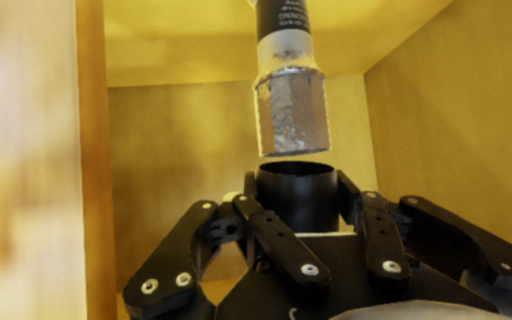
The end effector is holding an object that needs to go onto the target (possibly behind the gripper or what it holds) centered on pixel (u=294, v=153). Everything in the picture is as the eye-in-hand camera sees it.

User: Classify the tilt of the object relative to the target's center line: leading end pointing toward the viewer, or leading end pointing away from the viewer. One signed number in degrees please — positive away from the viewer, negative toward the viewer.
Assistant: -13.2
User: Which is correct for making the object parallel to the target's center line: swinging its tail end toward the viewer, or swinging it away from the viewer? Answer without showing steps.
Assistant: toward
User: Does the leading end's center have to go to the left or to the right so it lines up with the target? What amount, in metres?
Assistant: 0.0005 m right
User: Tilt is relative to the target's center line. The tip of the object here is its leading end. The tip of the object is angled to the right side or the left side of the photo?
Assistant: It is angled to the right side.
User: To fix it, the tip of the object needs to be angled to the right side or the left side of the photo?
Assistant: It needs to be angled to the left side.
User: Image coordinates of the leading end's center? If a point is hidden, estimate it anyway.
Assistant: (295, 166)
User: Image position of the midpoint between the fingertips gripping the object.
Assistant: (290, 181)
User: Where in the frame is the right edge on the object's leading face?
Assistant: (335, 167)
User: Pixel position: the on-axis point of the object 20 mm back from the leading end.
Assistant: (295, 195)
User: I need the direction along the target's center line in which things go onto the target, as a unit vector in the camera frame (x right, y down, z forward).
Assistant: [-0.09, -0.99, 0.07]
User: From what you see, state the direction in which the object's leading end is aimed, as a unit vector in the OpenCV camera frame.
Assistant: [-0.01, -0.98, -0.17]
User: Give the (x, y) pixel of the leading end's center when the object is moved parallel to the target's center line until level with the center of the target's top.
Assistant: (294, 152)
